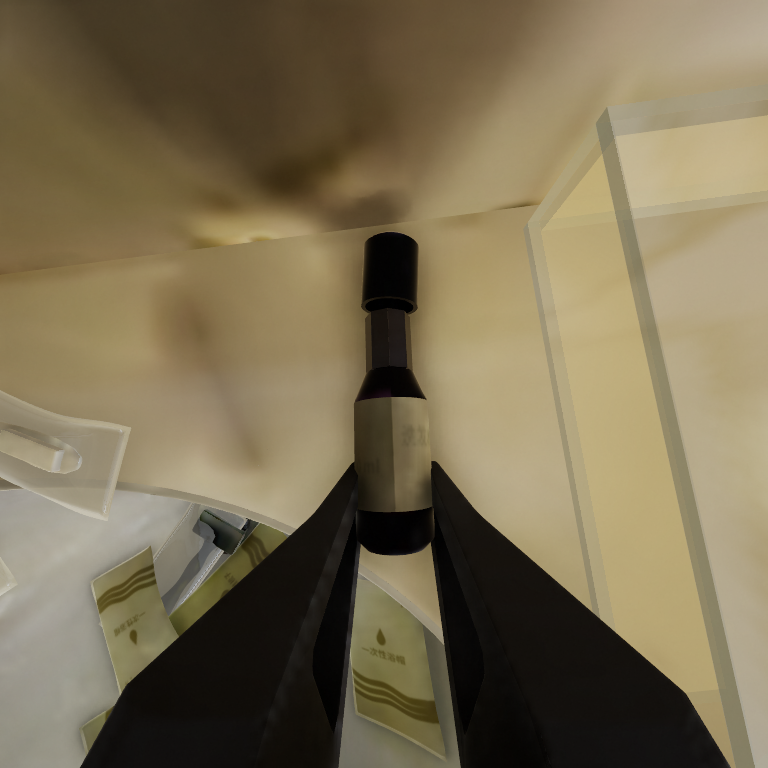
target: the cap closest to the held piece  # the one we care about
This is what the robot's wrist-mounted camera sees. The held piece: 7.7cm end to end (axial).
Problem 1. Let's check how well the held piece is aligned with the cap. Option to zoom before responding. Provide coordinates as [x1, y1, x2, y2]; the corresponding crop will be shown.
[300, 240, 520, 460]
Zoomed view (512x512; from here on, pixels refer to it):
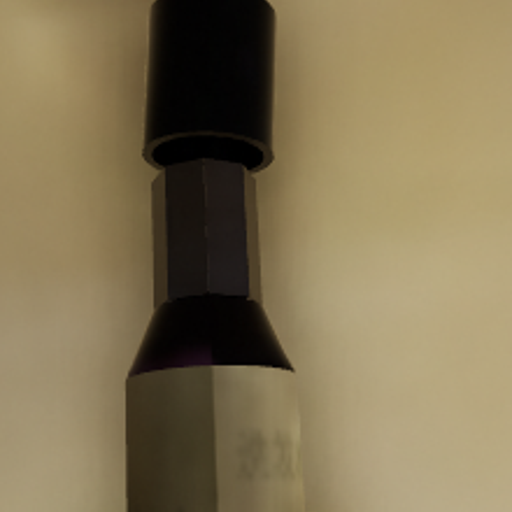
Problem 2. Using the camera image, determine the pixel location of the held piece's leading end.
(203, 181)
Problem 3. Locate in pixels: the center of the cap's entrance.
(207, 157)
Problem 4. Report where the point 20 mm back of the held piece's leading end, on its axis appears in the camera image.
(207, 303)
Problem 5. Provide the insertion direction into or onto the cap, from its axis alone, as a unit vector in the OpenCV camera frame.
[0.03, -0.99, 0.11]
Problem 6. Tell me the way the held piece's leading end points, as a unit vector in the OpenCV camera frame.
[-0.03, -0.98, 0.22]
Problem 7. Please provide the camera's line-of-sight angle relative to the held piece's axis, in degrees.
65.4
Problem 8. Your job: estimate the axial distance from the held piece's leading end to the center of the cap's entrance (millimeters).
4.2
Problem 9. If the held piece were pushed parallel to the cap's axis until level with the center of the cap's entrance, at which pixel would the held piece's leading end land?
(204, 156)
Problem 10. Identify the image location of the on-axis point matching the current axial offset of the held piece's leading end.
(207, 182)
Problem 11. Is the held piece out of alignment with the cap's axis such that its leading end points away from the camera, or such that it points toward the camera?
Away
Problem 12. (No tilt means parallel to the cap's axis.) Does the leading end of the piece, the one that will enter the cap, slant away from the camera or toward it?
away
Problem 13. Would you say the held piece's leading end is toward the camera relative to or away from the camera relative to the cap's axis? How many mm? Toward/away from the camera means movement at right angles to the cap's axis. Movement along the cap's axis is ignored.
0.4 mm toward
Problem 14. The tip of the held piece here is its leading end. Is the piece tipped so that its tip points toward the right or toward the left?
Its tip points toward the left.
